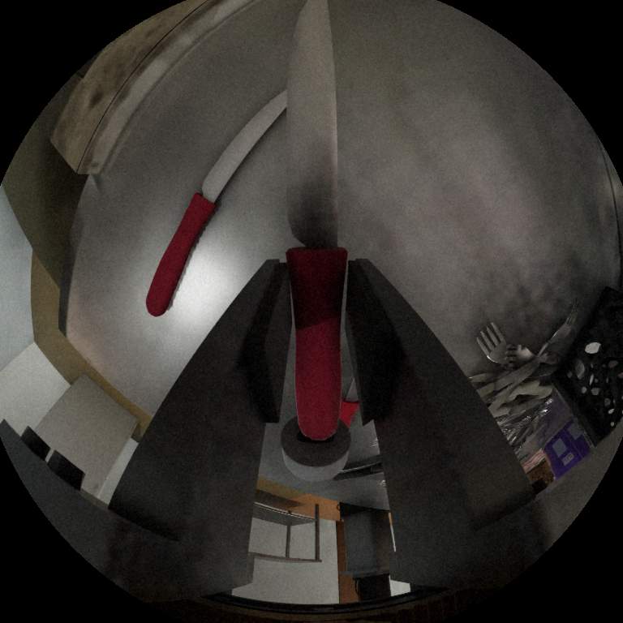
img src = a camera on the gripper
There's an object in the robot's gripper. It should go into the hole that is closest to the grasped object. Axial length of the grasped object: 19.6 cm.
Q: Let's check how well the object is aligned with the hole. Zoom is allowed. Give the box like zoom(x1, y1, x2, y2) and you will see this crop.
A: zoom(230, 290, 390, 450)
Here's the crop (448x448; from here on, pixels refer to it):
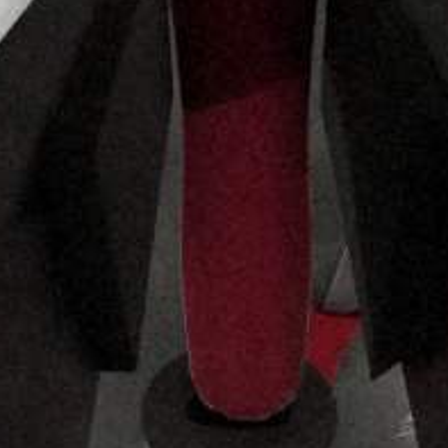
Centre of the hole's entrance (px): (239, 410)
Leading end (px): (246, 409)
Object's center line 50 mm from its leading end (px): (247, 238)
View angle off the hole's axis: 33 degrees
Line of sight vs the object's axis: 29 degrees
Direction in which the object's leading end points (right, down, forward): [0.02, 0.87, 0.50]
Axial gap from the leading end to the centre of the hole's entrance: 4.3 mm
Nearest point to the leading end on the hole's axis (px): (239, 399)
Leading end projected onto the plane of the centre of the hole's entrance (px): (246, 421)
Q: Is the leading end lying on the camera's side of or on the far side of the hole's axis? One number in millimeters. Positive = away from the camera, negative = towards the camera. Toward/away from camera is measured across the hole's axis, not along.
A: -2.7
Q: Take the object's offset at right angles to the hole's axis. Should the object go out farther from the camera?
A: Yes
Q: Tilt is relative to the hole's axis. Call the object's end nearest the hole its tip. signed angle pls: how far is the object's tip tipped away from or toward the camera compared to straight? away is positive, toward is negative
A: +4°
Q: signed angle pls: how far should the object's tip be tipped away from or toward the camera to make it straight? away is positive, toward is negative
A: -4°
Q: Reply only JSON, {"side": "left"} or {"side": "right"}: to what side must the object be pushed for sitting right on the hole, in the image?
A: {"side": "left"}
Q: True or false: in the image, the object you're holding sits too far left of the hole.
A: False
